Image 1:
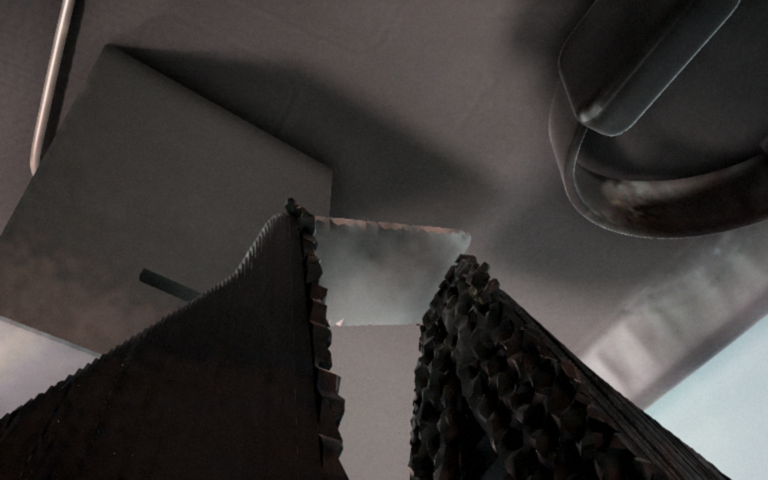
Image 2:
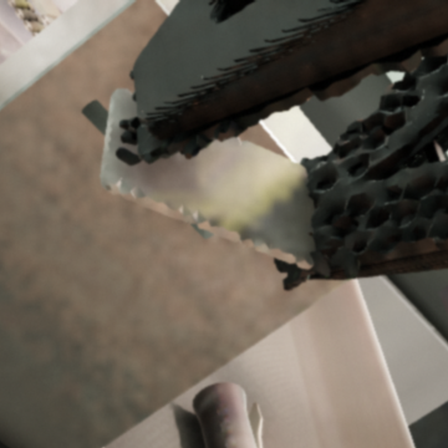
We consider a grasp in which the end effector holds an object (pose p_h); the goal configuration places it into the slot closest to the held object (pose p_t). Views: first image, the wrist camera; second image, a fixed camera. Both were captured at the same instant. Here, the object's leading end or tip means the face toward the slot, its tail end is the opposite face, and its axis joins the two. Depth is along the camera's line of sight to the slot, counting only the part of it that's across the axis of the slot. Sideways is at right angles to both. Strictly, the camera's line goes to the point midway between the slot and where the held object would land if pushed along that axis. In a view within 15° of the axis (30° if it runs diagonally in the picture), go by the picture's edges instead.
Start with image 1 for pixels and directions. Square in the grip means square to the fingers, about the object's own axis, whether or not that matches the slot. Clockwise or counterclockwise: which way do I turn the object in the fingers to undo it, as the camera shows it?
clockwise
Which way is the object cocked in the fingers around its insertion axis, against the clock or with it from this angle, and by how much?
Against the clock, 25°
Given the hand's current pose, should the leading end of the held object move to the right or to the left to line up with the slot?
Left
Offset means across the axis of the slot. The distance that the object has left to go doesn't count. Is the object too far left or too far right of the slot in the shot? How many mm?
Right, 18 mm
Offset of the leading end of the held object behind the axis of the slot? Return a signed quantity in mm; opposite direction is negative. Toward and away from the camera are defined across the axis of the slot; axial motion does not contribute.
-16
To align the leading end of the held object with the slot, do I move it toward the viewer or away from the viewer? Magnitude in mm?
Away, 16 mm
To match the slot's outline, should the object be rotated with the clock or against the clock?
with
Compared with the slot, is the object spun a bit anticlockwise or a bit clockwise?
anticlockwise
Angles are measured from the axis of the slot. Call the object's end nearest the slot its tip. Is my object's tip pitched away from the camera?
No.
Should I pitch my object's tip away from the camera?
Yes.
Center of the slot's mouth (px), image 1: (216, 307)
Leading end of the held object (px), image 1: (345, 324)
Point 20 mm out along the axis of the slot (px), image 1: (267, 247)
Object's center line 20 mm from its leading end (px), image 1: (396, 223)
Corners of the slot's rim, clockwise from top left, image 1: (142, 267), (287, 331), (285, 344), (137, 280)
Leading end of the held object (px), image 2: (216, 130)
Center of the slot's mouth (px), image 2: (153, 172)
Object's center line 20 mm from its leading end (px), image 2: (218, 233)
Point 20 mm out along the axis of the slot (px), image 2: (147, 227)
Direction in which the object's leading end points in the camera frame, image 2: [-0.11, -0.74, 0.66]
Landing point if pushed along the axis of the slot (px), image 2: (215, 53)
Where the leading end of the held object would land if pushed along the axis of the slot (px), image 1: (245, 419)
